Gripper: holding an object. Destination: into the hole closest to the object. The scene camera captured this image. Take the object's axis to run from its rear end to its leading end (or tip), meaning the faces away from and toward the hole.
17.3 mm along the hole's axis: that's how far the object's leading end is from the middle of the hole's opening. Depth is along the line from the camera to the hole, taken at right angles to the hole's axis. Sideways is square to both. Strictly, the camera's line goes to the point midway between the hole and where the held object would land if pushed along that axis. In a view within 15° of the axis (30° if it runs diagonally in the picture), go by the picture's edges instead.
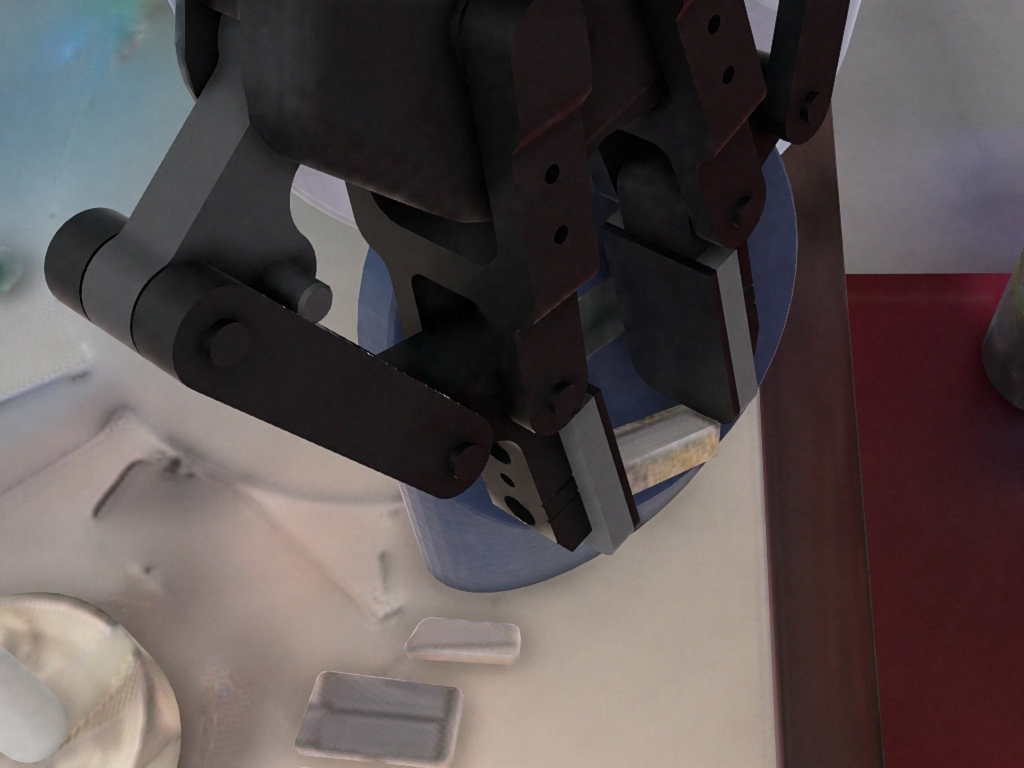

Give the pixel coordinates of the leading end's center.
(626, 436)
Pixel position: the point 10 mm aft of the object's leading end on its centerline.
(669, 457)
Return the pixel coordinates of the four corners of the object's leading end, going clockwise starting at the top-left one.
(574, 442), (676, 400), (674, 431), (573, 475)
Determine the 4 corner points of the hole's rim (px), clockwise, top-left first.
(531, 336), (665, 236), (684, 283), (553, 382)
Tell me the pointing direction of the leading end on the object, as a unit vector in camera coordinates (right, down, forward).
[-0.67, -0.32, 0.67]
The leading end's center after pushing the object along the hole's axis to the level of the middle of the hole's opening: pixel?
(571, 399)
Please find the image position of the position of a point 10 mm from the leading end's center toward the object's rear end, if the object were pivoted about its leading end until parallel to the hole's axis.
(660, 459)
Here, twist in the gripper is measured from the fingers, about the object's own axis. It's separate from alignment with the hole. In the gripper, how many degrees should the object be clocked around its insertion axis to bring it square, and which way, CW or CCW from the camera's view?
27° CCW
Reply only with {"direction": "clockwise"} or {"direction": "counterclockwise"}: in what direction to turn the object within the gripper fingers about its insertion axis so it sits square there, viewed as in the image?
{"direction": "counterclockwise"}
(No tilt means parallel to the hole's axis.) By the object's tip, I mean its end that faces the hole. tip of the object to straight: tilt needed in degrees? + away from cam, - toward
+9°
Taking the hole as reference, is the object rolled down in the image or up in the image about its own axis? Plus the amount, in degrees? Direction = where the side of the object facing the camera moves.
Up, 26°
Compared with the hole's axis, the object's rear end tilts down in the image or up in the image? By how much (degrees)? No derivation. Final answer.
Up, 6°
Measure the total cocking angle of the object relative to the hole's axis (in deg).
11°
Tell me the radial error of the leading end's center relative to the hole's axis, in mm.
17.8 mm
